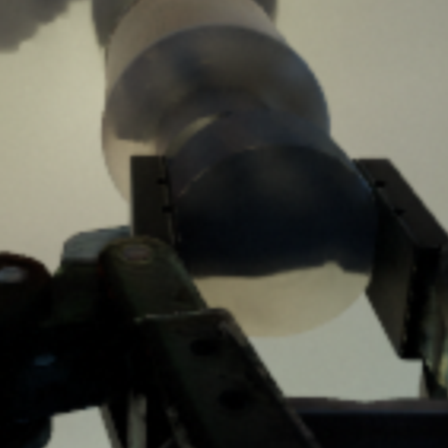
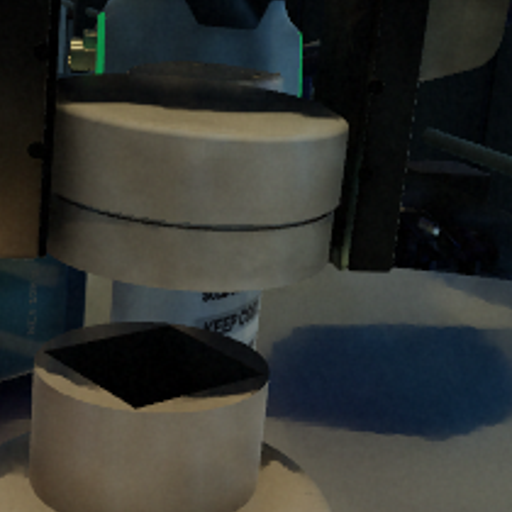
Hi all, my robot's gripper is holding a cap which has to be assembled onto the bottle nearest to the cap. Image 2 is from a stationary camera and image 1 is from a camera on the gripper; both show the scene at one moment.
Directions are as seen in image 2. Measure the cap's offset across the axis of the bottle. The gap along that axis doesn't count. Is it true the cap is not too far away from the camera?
No
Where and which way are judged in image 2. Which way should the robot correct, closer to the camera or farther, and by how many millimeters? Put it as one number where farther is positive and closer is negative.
-3.6 mm
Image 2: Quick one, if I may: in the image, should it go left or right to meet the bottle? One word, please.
left
